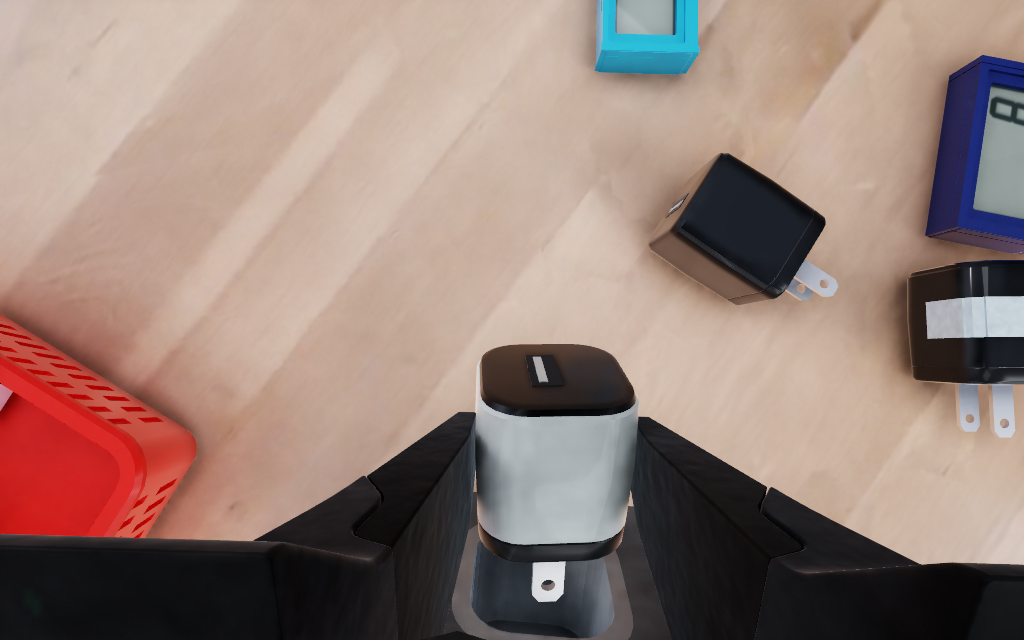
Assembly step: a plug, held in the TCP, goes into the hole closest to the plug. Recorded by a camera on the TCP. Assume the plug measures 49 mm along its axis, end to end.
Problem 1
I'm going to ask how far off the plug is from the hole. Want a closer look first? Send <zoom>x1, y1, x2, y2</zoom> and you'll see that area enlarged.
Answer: <zoom>330, 260, 710, 640</zoom>
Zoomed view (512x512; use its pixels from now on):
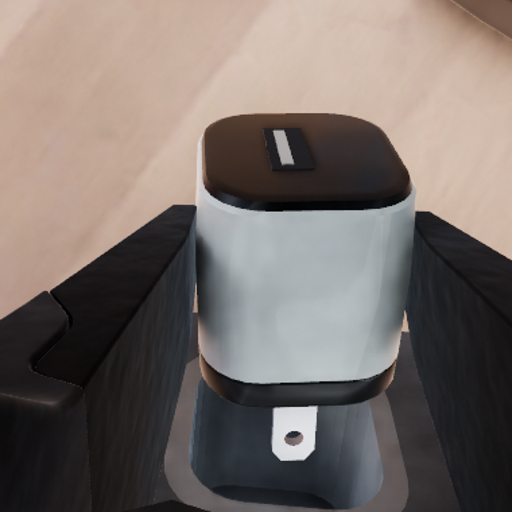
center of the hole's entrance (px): (284, 427)
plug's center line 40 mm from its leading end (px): (298, 205)
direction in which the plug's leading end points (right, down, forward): [-0.02, 0.94, 0.34]
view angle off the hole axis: 49°
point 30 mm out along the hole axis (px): (303, 274)
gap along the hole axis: 7.1 mm
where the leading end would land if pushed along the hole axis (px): (282, 459)

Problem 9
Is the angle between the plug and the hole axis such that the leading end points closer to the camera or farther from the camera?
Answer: farther

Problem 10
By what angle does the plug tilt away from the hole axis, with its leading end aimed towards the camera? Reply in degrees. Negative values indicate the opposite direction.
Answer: -5

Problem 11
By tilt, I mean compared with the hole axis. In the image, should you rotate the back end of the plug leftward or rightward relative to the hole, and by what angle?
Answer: Rightward, 3°

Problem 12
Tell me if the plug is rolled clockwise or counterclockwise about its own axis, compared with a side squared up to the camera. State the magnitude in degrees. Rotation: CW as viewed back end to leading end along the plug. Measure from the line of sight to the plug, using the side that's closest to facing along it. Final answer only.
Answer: counterclockwise, 9°

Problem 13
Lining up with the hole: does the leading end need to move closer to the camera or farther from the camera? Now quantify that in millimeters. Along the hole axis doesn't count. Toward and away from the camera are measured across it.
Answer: farther, 7.4 mm

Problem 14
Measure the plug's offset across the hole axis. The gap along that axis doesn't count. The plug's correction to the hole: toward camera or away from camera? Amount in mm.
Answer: Away from camera, 7.4 mm.
